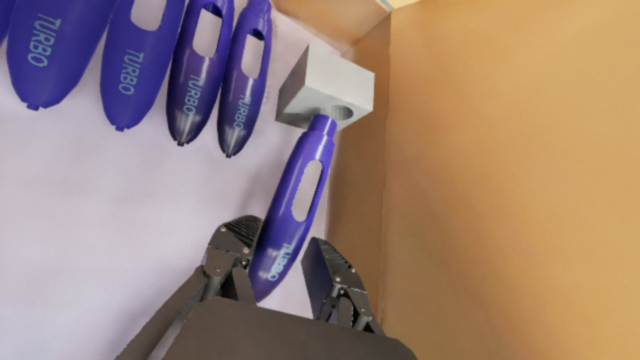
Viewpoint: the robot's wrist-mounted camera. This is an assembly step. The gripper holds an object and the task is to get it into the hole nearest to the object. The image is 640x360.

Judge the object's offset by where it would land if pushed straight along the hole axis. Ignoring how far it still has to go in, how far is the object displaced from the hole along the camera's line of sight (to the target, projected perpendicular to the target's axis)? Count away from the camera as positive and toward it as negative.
-3.5 mm
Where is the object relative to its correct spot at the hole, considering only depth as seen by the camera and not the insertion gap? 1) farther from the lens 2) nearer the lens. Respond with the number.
2
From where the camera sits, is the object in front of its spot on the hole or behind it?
in front
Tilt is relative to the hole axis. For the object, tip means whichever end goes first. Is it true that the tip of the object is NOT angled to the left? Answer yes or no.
yes
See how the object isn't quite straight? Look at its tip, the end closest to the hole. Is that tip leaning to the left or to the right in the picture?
Right
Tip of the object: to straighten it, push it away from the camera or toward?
Toward
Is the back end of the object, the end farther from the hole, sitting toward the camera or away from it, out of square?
Toward the camera
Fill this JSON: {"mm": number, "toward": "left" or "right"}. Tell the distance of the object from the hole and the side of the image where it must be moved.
{"mm": 10.6, "toward": "right"}
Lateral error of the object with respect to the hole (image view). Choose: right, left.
Left
